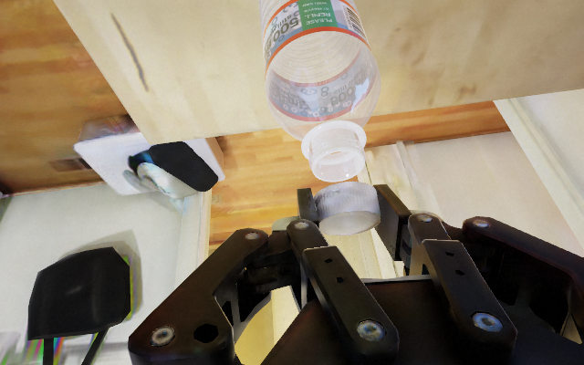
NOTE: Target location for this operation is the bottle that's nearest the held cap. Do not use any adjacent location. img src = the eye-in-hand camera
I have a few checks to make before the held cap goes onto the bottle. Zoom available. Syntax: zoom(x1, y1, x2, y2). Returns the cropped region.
zoom(290, 130, 410, 250)
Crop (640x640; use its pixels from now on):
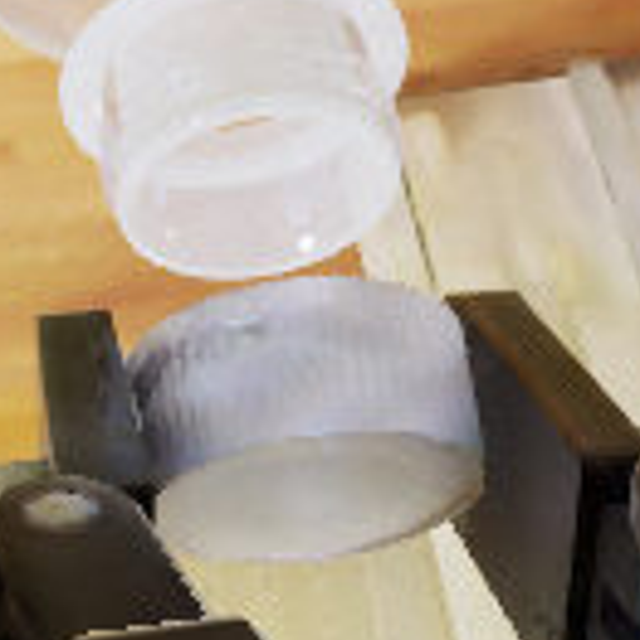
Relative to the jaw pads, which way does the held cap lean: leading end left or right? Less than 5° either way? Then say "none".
none
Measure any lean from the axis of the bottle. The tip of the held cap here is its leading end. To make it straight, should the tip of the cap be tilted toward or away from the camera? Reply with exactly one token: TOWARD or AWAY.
AWAY
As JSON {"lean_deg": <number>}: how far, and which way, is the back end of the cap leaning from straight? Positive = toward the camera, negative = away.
{"lean_deg": -5}
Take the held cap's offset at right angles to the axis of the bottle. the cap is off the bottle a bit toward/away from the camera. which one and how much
away, 12.0 mm
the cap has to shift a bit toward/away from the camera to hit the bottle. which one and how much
toward, 12.0 mm
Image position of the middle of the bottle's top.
(258, 198)
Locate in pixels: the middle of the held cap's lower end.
(290, 356)
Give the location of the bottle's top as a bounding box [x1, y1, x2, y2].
[116, 106, 401, 279]
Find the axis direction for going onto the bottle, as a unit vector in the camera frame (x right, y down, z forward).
[-0.08, -0.82, 0.57]
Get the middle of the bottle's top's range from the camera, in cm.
16.2 cm
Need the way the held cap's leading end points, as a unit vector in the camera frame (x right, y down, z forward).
[-0.07, -0.86, 0.50]
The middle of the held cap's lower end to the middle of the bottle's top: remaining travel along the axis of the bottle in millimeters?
9.3 mm
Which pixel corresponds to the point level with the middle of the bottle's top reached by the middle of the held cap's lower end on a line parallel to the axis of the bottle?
(272, 272)
